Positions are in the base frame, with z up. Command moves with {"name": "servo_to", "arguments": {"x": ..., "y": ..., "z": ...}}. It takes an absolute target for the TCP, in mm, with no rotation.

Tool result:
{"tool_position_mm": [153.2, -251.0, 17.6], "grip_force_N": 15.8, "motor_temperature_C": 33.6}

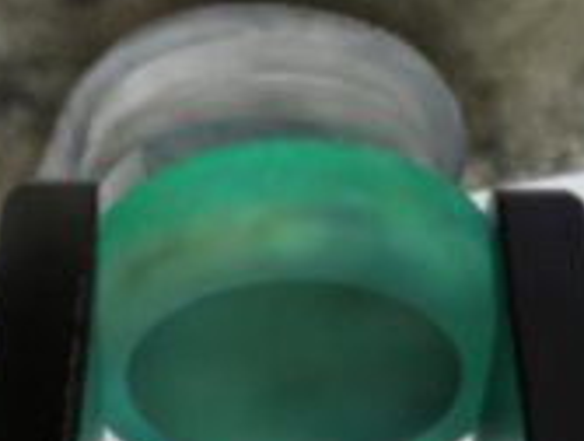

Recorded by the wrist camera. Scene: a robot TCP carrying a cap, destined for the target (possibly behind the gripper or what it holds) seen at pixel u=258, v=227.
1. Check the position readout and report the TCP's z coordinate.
17.6 mm

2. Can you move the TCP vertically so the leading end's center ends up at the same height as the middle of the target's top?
{"name": "servo_to", "arguments": {"x": 153.2, "y": -251.0, "z": 15.0}}

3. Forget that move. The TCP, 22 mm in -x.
{"name": "servo_to", "arguments": {"x": 131.2, "y": -251.0, "z": 17.6}}
